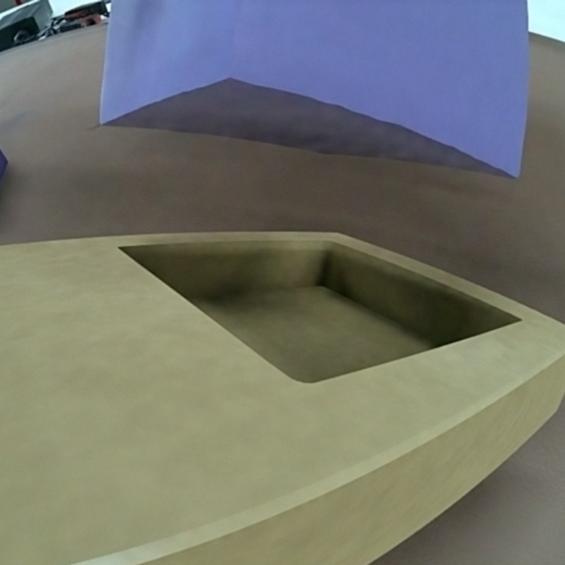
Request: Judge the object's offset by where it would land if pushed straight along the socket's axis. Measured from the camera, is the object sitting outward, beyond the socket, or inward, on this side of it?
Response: Inward
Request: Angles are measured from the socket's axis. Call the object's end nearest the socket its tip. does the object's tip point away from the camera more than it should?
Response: no
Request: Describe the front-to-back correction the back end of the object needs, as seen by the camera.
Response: Leaning toward the camera
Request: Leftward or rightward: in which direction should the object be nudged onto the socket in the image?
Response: Rightward
